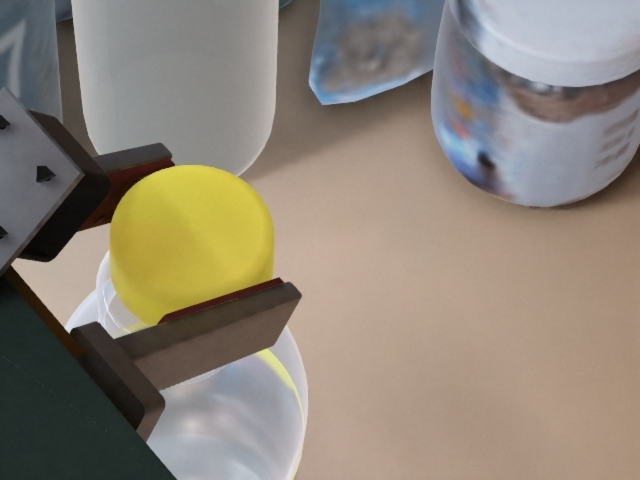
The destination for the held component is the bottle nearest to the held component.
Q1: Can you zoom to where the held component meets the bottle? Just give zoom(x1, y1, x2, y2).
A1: zoom(0, 70, 370, 440)
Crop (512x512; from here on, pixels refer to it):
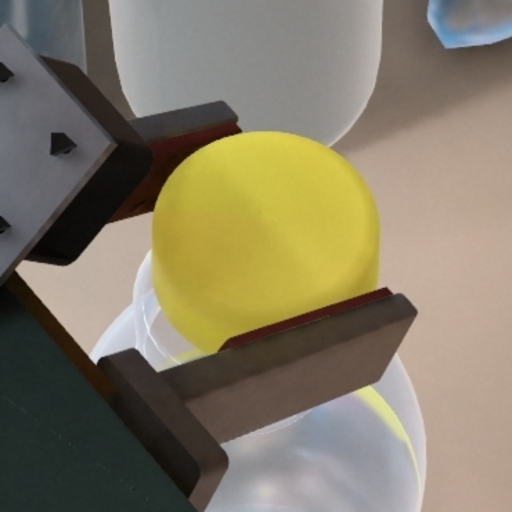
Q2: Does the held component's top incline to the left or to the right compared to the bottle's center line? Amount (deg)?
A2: right, 1 degree
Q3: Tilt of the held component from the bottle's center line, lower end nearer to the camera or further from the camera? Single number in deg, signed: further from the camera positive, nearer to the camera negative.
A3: -1
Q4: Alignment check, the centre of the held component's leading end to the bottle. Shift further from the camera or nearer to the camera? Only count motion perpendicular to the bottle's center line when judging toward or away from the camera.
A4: nearer
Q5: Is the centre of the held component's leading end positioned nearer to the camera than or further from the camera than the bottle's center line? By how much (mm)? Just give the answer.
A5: further, 3.4 mm
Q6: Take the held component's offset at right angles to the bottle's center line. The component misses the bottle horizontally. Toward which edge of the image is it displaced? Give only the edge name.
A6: right
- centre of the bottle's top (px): x=236, y=297
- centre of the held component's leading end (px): x=265, y=270
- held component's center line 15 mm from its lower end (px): x=266, y=226
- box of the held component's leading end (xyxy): [152, 176, 378, 369]
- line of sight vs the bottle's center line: 29 degrees
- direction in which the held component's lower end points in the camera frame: [-0.06, 0.53, 0.85]
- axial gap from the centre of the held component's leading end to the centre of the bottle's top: 3.0 mm
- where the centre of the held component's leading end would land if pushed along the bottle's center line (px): x=265, y=279
